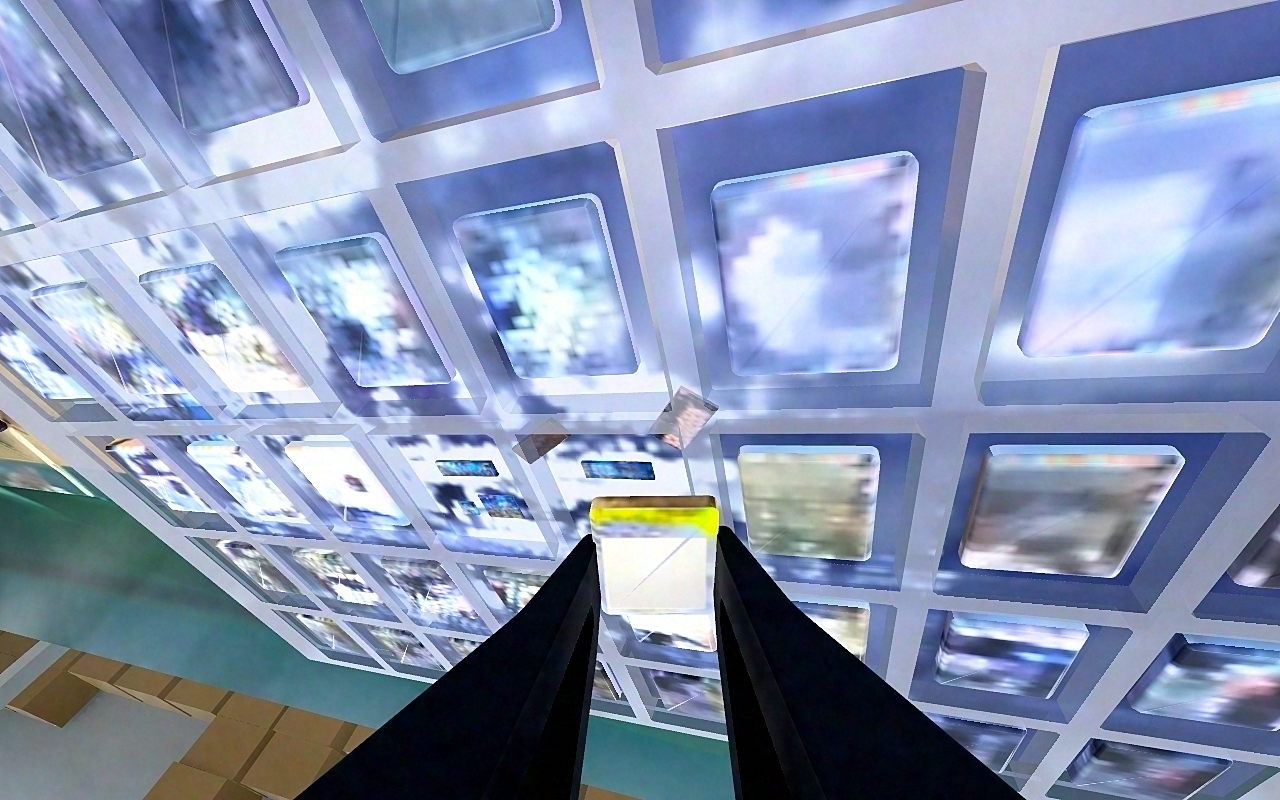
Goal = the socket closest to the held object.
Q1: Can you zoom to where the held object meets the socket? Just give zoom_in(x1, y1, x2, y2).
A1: zoom_in(370, 240, 860, 730)
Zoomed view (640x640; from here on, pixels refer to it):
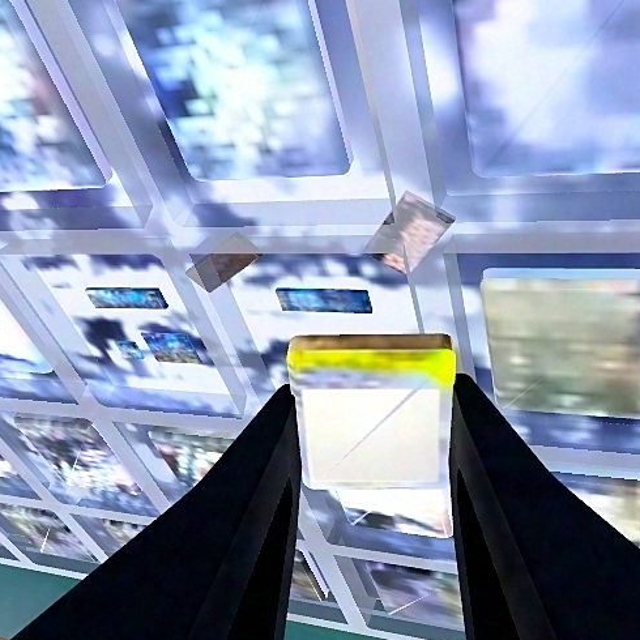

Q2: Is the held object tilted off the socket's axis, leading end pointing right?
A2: No

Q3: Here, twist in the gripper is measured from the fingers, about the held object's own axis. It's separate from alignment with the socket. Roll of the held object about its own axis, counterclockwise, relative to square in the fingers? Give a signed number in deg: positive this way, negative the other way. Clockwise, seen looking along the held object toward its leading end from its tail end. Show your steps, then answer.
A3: Across its leading end, its midline runs from (298, 404) to (450, 403)
Square in the fingers, that would run from (298, 402) to (450, 405)
So it's rolled about 1° counterclockwise
Answer: 1

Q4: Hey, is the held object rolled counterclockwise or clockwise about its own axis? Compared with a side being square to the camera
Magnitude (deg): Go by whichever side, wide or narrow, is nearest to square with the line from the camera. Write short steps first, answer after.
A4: Across its leading end, its midline runs from (298, 404) to (450, 403)
Square to the camera, that would run from (298, 401) to (450, 406)
So it's rolled about 3° counterclockwise
Answer: 3° counterclockwise

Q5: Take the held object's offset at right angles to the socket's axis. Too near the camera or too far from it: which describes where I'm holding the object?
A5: Too far from it.

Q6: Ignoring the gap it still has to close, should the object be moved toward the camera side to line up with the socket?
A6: Yes

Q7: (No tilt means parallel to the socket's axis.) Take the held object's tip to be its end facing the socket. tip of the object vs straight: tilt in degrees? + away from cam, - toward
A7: +12°

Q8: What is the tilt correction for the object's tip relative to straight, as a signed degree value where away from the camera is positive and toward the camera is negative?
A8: -12°

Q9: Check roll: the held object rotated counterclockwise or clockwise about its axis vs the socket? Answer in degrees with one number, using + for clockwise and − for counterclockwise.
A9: 8
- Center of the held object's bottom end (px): (374, 404)
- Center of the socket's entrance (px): (324, 351)
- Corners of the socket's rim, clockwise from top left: (188, 253), (402, 252), (443, 437), (268, 421)
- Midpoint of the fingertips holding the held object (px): (374, 405)
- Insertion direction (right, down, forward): [0.24, -0.61, 0.76]
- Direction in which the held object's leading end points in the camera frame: [0.04, -0.49, 0.87]
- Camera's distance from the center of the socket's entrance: 11.6 cm
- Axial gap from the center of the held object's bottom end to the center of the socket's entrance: 5.8 mm
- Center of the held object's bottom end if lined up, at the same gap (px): (315, 377)
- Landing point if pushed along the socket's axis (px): (380, 376)
